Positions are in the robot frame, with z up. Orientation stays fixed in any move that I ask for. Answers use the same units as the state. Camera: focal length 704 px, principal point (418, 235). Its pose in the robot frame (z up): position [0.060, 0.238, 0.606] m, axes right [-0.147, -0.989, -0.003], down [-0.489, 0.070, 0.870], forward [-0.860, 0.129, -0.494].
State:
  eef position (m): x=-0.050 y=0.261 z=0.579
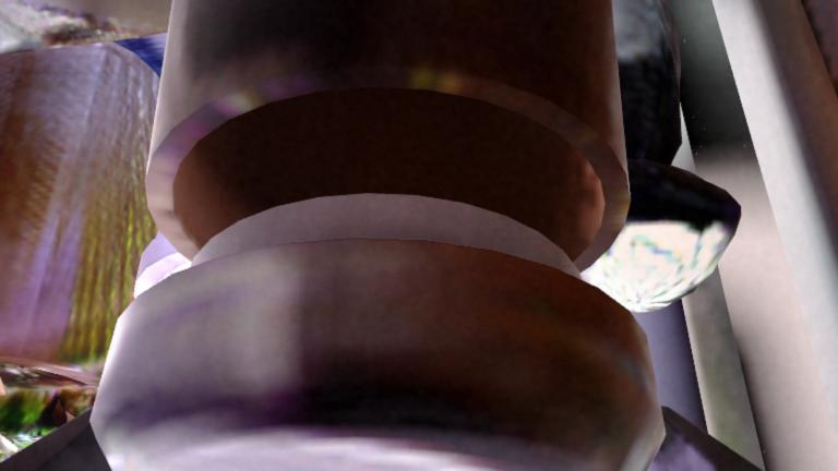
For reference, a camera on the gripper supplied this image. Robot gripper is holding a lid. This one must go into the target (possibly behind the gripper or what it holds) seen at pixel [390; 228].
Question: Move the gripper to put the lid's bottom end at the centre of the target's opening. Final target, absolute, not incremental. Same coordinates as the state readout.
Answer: x=-0.045 y=0.260 z=0.566
